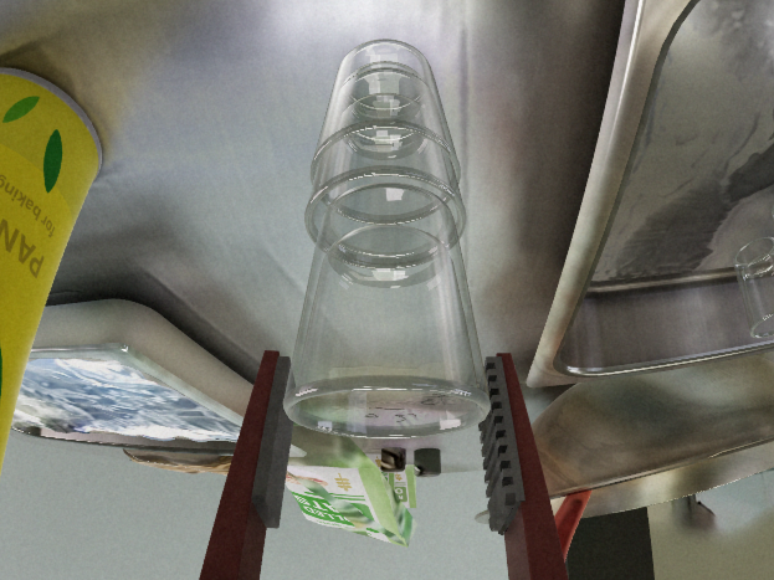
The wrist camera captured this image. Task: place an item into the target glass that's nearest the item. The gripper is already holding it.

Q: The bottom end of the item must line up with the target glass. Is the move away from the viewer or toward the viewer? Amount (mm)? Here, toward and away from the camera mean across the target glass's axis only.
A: 7 mm away
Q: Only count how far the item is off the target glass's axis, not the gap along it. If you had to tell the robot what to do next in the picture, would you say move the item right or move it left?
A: I'd say move it left.
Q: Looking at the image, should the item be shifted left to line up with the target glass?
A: Yes
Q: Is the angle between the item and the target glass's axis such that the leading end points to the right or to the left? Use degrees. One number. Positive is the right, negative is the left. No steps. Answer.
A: 0
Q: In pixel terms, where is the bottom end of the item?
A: (387, 222)
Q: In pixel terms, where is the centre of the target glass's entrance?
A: (385, 227)
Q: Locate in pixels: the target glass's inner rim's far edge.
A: (385, 267)
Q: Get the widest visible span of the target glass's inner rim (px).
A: 149
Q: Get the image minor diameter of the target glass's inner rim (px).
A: 90
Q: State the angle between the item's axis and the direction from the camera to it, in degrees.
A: 54
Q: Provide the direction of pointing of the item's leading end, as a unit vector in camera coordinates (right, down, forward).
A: [0.01, -0.82, 0.57]
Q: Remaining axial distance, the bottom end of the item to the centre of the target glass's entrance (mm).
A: 3 mm
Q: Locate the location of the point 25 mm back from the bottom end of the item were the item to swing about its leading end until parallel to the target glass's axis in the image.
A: (388, 294)
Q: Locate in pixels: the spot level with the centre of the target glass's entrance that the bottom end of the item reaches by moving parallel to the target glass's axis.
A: (387, 214)
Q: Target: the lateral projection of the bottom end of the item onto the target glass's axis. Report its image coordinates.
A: (385, 235)
